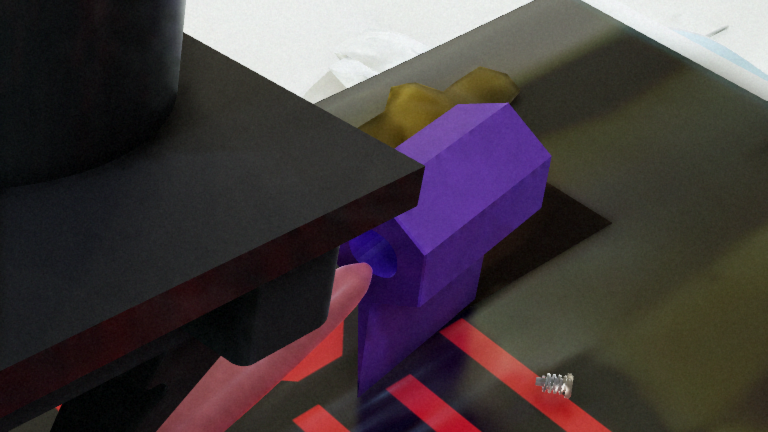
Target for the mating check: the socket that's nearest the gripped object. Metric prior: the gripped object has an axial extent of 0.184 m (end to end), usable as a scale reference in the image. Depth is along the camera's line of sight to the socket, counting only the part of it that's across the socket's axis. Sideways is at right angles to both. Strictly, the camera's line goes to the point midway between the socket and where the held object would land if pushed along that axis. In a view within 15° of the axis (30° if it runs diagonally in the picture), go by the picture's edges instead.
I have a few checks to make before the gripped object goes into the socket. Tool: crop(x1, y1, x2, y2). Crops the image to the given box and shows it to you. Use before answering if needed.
crop(300, 160, 430, 290)
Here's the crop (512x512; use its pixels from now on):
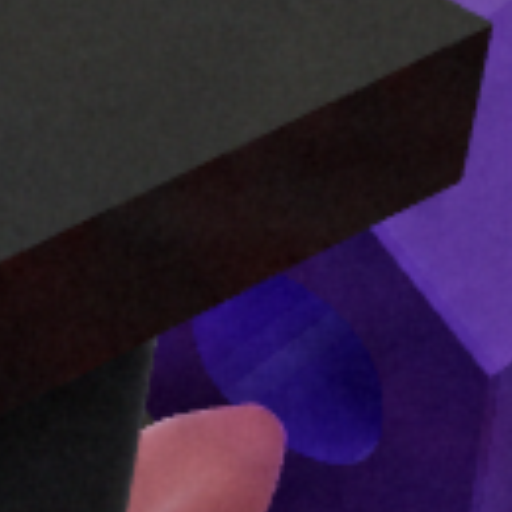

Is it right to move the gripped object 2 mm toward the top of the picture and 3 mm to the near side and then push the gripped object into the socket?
No. That move goes the wrong way. Tilt the gripped object's tail end 3° toward the top of the picture and 5° to the near side, pivoting on its leading end. Move the gripped object 2 mm toward the top of the picture and 3 mm to the far side. Then guide it straight in.

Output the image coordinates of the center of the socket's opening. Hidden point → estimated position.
[286, 362]

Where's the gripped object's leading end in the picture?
[266, 425]

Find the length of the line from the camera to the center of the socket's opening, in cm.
29.9 cm

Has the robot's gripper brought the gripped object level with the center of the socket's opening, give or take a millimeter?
no

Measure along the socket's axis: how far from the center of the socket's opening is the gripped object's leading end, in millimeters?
5 mm

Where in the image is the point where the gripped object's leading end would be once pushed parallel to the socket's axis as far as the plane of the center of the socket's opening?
[336, 370]

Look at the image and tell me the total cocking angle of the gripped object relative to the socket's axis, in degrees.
6
